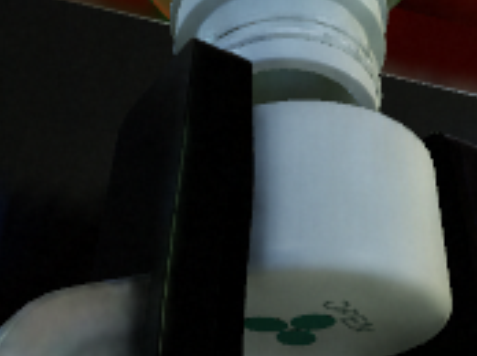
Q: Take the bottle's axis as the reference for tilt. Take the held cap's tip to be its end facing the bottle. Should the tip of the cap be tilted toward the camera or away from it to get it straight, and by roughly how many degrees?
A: Away from the camera, 9°
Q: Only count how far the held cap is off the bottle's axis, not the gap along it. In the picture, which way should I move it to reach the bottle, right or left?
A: left
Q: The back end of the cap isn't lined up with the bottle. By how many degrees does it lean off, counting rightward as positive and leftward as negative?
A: -3°
